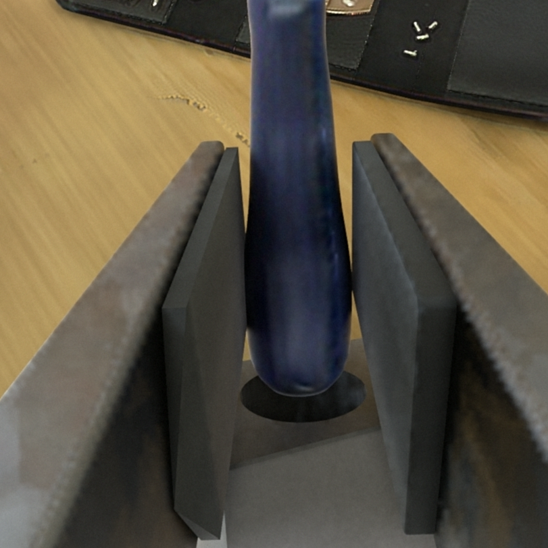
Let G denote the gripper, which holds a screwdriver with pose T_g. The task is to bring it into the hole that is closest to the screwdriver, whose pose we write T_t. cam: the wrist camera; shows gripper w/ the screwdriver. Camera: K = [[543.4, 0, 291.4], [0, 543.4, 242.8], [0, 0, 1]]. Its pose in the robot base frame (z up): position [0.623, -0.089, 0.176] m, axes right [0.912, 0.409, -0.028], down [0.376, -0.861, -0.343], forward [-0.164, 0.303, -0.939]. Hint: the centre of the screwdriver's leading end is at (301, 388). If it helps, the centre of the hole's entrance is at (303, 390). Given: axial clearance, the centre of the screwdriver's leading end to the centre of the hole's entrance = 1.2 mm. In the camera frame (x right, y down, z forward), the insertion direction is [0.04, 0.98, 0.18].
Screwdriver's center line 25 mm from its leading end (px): (293, 248)
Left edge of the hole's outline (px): (239, 393)
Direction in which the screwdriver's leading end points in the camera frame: [0.06, 0.99, 0.11]
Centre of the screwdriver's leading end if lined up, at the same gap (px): (302, 384)
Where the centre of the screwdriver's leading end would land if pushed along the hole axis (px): (301, 395)
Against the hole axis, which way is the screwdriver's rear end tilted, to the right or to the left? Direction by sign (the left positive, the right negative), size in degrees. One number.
1
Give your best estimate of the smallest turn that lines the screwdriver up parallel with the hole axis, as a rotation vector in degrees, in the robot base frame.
[4, 2, -1]
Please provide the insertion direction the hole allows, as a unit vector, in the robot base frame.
[0.38, -0.77, -0.51]
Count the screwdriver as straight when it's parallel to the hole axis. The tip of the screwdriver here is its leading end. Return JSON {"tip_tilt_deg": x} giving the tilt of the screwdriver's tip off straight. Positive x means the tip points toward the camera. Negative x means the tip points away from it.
{"tip_tilt_deg": 4}
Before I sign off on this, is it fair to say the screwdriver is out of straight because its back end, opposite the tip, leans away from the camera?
Yes
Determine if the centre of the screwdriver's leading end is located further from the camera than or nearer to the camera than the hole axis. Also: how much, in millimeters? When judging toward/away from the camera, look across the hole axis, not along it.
Nearer, 1.8 mm
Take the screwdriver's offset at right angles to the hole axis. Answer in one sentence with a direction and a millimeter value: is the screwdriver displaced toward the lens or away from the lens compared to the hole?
It is displaced 1.8 mm toward the lens.
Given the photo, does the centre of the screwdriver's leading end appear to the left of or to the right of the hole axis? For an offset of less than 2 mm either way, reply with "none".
none
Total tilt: 4°
